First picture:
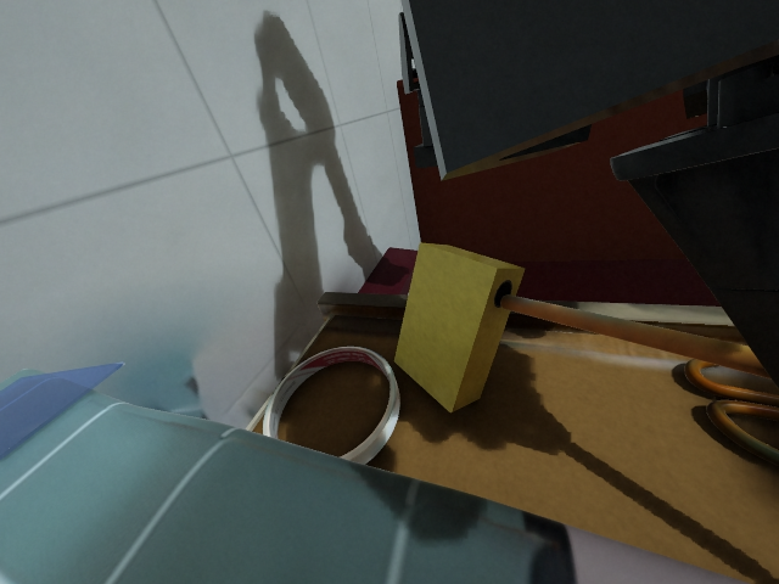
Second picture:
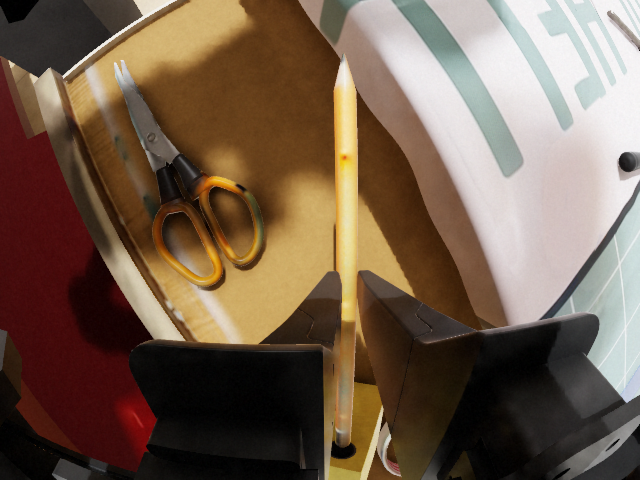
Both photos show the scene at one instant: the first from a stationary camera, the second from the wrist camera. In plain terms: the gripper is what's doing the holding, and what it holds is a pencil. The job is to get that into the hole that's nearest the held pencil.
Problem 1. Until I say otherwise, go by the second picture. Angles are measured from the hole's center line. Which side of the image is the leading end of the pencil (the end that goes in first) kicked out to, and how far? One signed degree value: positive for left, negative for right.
-2.7°
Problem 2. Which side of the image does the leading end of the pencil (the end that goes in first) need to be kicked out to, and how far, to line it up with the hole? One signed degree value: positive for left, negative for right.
2.7°
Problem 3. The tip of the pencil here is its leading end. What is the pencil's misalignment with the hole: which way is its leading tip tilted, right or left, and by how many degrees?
Right, 2.7 degrees
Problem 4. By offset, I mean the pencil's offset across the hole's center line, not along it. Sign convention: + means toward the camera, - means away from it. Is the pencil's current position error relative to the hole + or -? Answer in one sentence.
The error is -.
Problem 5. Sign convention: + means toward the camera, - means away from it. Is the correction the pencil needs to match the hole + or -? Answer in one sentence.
The correction is +.
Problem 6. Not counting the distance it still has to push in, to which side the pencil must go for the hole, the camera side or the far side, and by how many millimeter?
To the camera side, 3.5 mm.
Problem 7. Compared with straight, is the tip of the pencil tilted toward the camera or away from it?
The tip is tilted 8.8° away from the camera.
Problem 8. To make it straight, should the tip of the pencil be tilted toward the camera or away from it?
The tip should be tilted 8.8° toward the camera.
